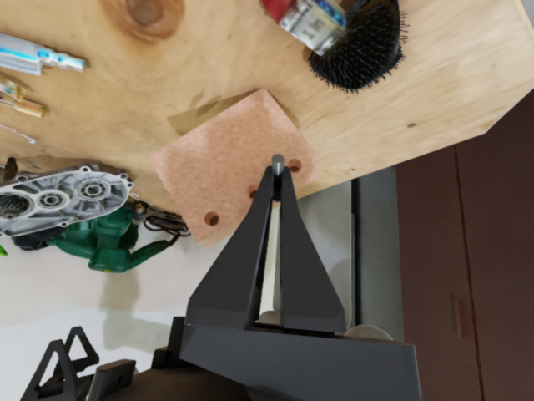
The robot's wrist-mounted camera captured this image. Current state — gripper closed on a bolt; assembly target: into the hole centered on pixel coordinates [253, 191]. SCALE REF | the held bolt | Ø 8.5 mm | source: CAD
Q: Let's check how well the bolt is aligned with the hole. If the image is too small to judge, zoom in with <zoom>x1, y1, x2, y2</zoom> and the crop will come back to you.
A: <zoom>220, 150, 330, 260</zoom>
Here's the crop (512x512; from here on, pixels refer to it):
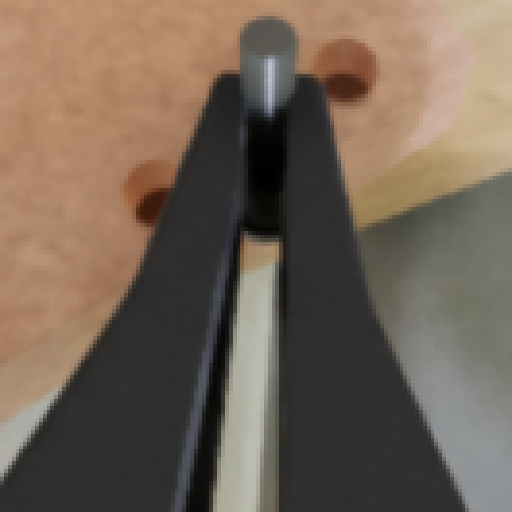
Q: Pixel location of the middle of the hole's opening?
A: (155, 192)
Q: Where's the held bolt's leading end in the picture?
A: (266, 220)
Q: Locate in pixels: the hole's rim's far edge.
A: (147, 161)
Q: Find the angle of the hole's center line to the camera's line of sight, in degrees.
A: 18°
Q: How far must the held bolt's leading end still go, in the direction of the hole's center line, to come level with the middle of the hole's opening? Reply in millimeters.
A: 23.6 mm
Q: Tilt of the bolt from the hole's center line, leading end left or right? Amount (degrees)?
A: Left, 5°
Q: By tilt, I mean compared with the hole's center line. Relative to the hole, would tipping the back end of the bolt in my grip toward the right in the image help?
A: No
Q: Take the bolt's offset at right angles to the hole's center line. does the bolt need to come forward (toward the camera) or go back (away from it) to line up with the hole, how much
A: back, 15.3 mm
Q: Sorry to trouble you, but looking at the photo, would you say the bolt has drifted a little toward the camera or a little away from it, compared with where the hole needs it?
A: toward
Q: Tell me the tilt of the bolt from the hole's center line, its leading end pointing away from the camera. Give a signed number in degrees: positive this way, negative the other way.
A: -10
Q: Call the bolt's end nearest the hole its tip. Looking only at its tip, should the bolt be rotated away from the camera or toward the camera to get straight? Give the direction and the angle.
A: Away from the camera, 10°
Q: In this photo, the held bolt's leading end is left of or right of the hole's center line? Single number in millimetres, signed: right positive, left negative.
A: 14.0
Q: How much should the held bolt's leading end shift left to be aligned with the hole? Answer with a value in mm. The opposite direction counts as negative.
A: 14.0
